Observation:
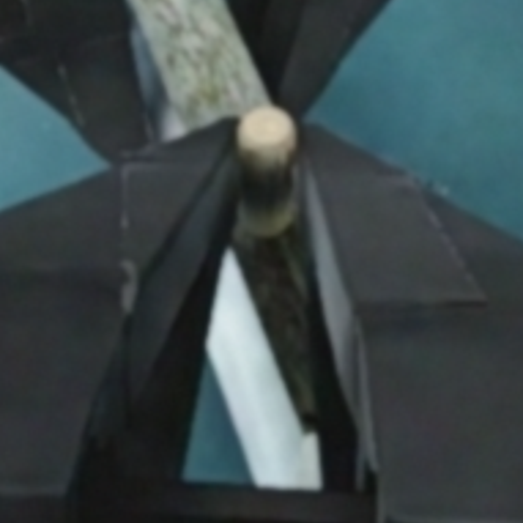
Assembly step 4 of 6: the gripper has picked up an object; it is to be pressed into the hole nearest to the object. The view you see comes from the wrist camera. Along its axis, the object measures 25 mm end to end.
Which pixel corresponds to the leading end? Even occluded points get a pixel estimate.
(264, 219)
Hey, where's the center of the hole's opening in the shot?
(269, 214)
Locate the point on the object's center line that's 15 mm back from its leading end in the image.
(266, 164)
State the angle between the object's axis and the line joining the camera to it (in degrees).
32
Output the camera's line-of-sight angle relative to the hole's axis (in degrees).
32
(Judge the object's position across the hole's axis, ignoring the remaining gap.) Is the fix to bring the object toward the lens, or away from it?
Away from the lens, 2.3 mm.
